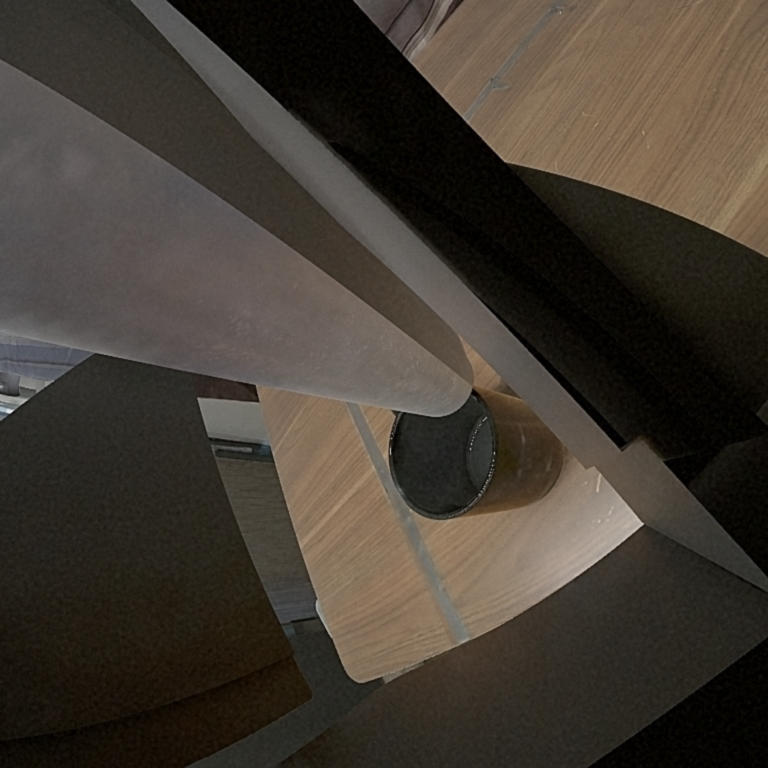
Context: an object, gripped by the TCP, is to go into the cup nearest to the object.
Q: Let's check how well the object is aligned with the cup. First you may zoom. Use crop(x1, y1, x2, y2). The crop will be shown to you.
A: crop(140, 180, 610, 650)
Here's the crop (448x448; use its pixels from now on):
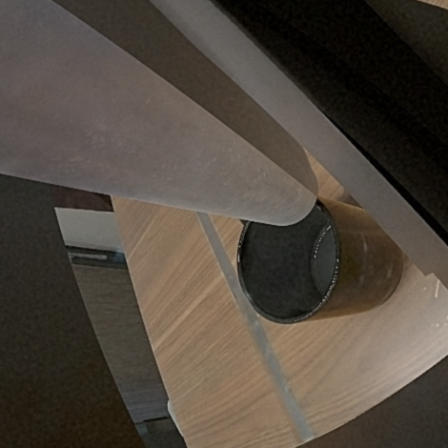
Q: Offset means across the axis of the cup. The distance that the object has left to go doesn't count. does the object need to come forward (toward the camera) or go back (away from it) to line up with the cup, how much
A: back, 3.6 mm
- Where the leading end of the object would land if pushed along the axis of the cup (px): x=296, y=193
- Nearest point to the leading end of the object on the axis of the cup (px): x=267, y=255
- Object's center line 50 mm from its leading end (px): x=260, y=176
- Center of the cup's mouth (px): x=281, y=256
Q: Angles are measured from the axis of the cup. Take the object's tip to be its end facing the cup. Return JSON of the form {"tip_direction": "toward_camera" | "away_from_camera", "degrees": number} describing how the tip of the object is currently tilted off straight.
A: {"tip_direction": "away_from_camera", "degrees": 28}
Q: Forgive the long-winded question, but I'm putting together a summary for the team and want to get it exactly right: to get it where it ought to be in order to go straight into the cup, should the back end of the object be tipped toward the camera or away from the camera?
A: Away
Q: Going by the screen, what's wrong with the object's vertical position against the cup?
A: It's high
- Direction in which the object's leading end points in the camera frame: [0.36, 0.13, 0.92]
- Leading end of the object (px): x=283, y=190
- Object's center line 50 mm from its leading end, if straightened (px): x=223, y=173
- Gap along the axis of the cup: 14.3 mm
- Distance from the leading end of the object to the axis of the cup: 43.0 mm
